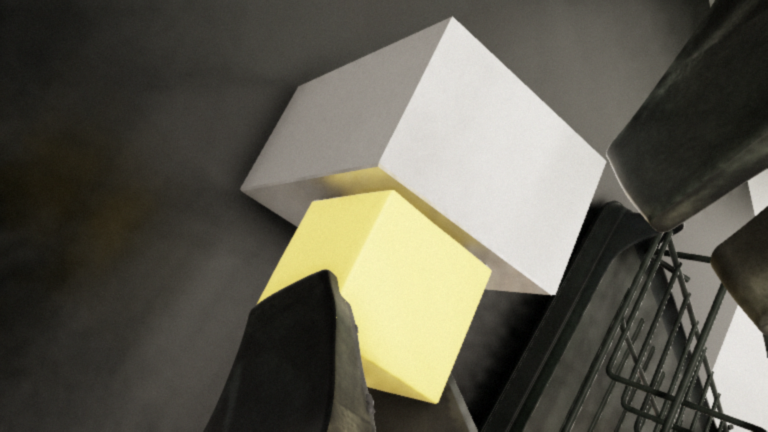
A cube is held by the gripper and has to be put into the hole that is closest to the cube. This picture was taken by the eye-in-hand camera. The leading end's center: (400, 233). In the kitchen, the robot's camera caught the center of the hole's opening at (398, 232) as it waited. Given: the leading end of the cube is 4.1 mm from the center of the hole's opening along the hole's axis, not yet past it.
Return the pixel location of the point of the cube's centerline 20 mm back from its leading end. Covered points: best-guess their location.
(365, 306)
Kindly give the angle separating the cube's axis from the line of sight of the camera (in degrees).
70°
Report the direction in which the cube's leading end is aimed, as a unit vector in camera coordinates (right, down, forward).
[0.41, -0.84, 0.36]
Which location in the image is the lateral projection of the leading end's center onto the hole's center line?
(392, 246)
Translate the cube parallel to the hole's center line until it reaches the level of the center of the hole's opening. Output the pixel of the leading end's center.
(407, 219)
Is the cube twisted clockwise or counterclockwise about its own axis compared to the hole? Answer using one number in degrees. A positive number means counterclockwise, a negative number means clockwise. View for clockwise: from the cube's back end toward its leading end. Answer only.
-3
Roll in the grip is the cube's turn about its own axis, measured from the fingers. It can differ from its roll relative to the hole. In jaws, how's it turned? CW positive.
-10°
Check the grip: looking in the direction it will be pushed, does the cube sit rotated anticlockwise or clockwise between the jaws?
It sits rotated anticlockwise between the jaws.
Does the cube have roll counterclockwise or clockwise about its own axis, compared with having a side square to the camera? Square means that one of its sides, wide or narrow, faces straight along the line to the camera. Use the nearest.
clockwise
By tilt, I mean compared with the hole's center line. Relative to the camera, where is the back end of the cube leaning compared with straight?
Toward the camera
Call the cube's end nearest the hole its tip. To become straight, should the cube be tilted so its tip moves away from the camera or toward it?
It should be tilted so its tip moves toward the camera.
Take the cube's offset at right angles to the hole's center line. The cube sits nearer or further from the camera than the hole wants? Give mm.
Nearer, 13.5 mm.
